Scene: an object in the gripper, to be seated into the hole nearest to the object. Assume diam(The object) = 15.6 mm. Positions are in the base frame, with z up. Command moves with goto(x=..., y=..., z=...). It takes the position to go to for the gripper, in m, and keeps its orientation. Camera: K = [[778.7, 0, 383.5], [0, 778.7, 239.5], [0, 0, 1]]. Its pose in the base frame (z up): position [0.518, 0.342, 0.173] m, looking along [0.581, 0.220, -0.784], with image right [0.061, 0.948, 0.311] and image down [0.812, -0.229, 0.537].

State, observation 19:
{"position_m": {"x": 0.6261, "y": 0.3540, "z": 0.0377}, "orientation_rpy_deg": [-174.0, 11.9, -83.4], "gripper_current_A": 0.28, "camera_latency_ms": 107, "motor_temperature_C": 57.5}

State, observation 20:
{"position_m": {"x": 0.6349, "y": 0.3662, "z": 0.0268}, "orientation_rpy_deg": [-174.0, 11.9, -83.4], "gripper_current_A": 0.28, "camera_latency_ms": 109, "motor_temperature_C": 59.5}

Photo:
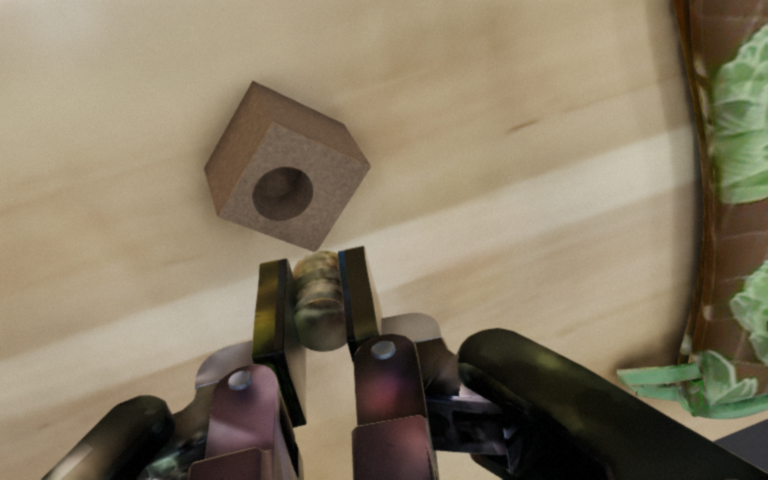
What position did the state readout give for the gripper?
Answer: {"x": 0.6349, "y": 0.3662, "z": 0.0268}

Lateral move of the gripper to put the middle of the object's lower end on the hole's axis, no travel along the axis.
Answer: goto(x=0.6270, y=0.3633, z=0.0268)

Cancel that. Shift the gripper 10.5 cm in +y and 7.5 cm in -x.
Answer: goto(x=0.5599, y=0.4712, z=0.0268)
